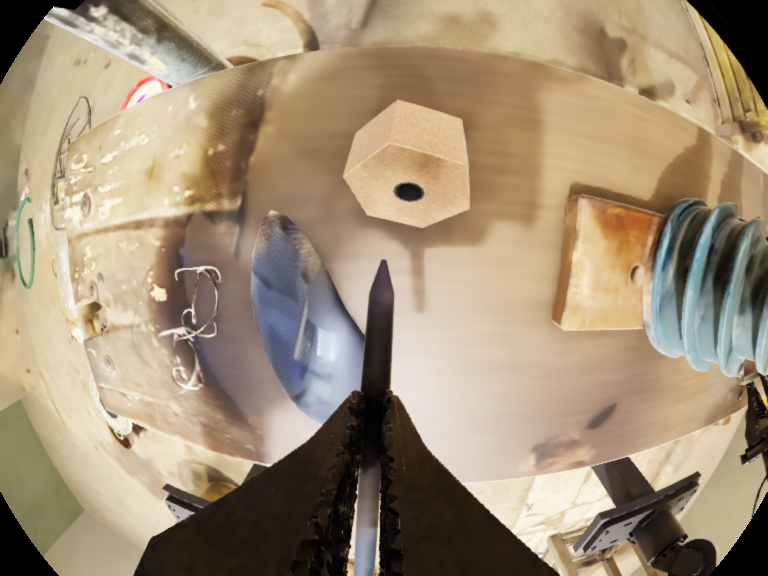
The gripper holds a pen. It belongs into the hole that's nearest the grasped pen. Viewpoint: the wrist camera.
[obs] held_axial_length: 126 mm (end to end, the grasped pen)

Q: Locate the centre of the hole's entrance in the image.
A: (408, 192)
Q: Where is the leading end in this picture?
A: (383, 260)
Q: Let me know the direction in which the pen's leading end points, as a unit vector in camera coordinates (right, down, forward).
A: [0.06, -0.95, 0.30]
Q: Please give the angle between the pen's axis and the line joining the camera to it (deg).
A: 67.4°
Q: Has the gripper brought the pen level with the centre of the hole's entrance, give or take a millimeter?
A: no
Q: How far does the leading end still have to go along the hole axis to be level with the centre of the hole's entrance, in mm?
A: 32.5 mm
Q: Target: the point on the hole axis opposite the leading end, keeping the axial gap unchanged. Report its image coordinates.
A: (400, 262)
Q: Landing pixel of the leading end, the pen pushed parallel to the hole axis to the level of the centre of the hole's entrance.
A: (394, 190)
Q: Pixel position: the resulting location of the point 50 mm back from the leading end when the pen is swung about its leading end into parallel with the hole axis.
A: (362, 402)
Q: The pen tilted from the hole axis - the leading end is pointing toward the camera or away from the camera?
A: toward
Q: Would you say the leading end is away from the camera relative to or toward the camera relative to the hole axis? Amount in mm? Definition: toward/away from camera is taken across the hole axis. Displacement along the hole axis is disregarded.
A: away, 0.3 mm
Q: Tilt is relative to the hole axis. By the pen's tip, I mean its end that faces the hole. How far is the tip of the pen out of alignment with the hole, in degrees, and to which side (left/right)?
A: 4.2 degrees, left
